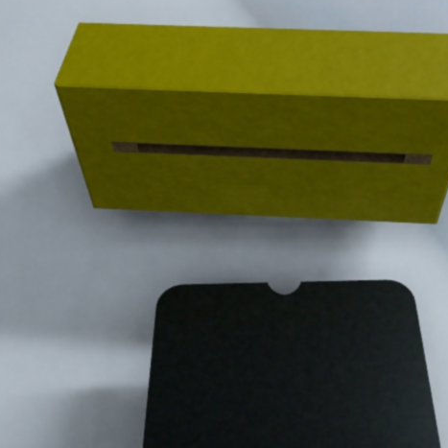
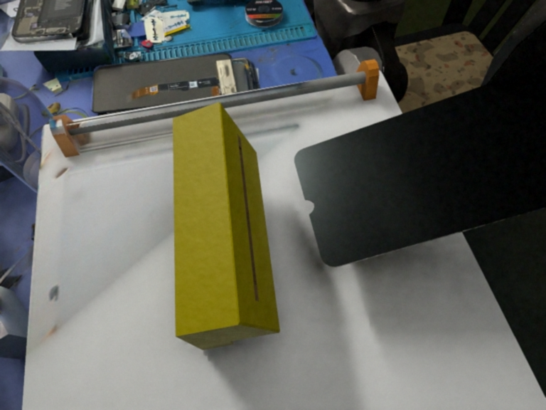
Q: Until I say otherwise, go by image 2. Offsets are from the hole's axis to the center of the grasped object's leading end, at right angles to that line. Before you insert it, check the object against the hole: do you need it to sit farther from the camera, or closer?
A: Closer
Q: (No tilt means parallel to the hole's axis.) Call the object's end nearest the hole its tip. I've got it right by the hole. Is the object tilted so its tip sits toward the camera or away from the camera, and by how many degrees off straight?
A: Tip toward the camera, 3.9°
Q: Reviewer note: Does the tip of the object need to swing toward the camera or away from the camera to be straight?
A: The tip needs to swing 3.9° away from the camera.
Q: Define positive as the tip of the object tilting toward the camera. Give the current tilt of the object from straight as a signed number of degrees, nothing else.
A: 3.9
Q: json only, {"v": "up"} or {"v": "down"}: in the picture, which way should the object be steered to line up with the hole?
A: {"v": "up"}
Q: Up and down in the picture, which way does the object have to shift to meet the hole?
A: Up
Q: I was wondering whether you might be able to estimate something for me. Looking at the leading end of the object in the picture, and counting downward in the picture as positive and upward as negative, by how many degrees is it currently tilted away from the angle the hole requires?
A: +3.1°
